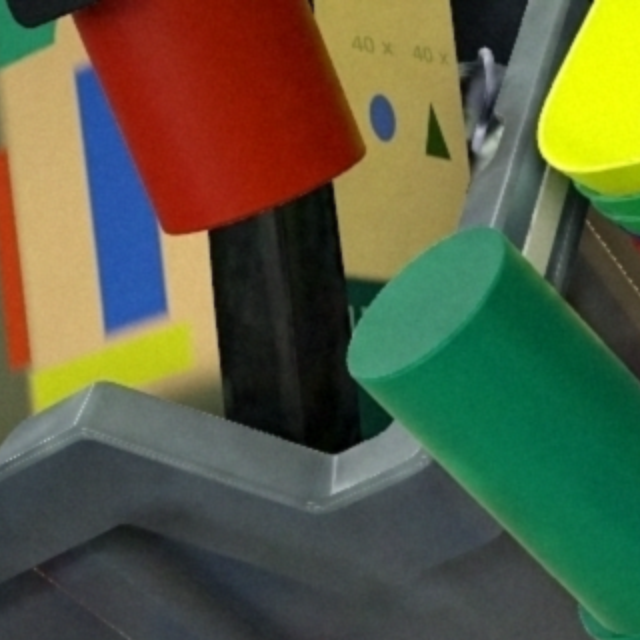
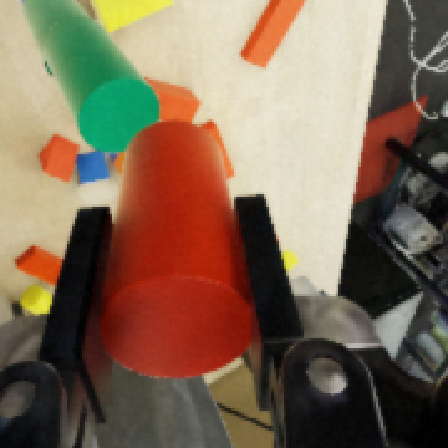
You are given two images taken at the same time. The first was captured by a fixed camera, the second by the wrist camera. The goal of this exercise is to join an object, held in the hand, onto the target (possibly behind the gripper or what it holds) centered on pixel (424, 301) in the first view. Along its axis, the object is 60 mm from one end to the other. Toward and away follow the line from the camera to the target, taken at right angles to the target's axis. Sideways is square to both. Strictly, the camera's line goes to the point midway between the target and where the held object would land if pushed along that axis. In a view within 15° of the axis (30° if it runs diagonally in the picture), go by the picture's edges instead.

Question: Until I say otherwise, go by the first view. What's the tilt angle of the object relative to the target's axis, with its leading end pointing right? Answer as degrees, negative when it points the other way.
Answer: -22
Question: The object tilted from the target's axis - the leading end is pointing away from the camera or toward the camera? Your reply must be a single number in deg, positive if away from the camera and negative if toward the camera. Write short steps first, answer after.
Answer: If it were straight, the object would be seen about 71° from end-on
It's seen about 81° from end-on
Its tail end leans 81 - 71 = 10° away from the camera, so its leading end points toward the camera
Answer: -10
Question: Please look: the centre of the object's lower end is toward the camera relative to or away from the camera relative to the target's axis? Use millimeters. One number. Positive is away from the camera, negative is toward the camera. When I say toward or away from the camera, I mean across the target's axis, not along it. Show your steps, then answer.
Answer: The first view: leading end at (266, 192), target at (424, 301)
The second view: leading end at (173, 163), target at (121, 118)
Let g be the gap along the axis, d the offset away from the first view's camera, and s the offset to the right in the first view
s ≈ -5.1 mm
In the first view it looks 25.2 mm out along the axis: 0.92 g + 0.4 d = 25.2
In the second view it looks 6.1 mm across the axis (right is positive): -0.89 d - 0.45 s = 6.1
Solving: g = 29.3 mm, d = -4.3 mm
Answer: -4.3
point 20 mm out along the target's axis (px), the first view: (331, 205)
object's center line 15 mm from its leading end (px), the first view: (223, 88)
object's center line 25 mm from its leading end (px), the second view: (174, 215)
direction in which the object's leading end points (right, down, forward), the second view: [-0.04, -0.55, 0.84]
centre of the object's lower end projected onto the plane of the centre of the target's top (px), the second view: (139, 114)
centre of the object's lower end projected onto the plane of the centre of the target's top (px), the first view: (406, 335)
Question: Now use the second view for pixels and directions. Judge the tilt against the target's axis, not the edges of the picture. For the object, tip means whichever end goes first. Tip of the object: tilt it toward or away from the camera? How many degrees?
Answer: Toward, 17°
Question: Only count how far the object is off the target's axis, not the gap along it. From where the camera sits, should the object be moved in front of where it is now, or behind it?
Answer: in front
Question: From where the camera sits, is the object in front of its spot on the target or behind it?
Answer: behind
